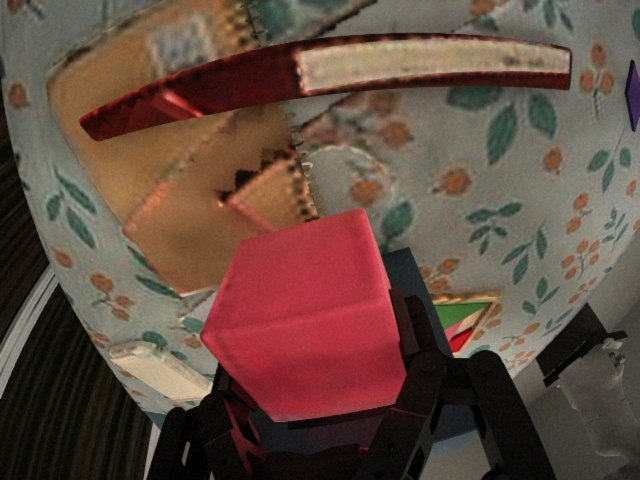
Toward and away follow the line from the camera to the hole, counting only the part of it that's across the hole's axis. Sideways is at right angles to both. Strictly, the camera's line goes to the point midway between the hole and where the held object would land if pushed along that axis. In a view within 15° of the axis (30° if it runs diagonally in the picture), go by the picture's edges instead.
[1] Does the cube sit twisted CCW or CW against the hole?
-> It sits twisted 2° CW.

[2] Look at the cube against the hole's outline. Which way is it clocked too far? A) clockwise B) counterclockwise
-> A

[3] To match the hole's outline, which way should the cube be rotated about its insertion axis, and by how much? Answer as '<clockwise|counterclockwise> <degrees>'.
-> counterclockwise 2

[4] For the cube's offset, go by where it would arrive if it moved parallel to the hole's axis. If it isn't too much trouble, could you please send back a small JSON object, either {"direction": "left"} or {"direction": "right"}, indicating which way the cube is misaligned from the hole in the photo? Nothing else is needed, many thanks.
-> {"direction": "right"}

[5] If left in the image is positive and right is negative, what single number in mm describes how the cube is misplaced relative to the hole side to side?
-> -4.0 mm

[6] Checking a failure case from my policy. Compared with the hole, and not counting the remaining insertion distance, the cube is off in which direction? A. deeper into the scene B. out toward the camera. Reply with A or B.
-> B

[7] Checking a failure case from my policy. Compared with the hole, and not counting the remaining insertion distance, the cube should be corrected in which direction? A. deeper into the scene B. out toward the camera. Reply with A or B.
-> A

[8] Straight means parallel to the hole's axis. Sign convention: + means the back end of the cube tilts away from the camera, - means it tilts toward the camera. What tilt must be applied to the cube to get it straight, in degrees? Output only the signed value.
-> -9

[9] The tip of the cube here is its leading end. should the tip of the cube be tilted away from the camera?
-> yes
